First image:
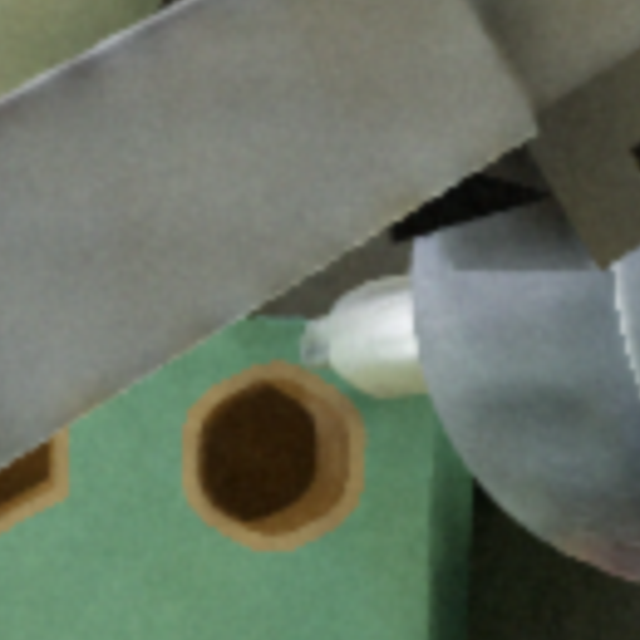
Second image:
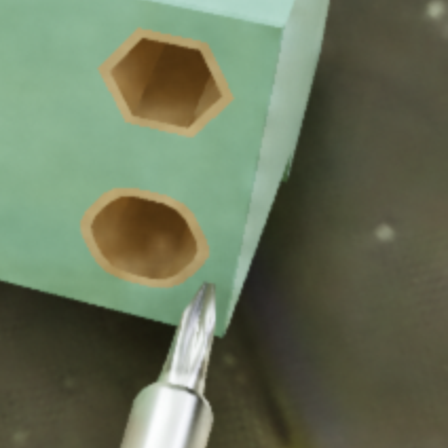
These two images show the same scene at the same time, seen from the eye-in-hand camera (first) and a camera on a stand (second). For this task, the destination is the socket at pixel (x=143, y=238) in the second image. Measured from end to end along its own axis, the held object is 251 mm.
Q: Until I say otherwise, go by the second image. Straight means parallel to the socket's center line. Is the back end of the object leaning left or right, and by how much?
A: Right, 5°
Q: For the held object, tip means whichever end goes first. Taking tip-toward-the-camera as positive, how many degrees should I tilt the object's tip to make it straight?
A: -13 degrees
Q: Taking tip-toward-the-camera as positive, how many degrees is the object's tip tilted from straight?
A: 13 degrees
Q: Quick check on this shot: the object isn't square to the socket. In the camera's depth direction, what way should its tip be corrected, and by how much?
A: Away from the camera, 13°
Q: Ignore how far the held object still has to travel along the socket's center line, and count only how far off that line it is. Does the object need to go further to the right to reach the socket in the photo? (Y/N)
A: N
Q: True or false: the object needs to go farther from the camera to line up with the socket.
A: False
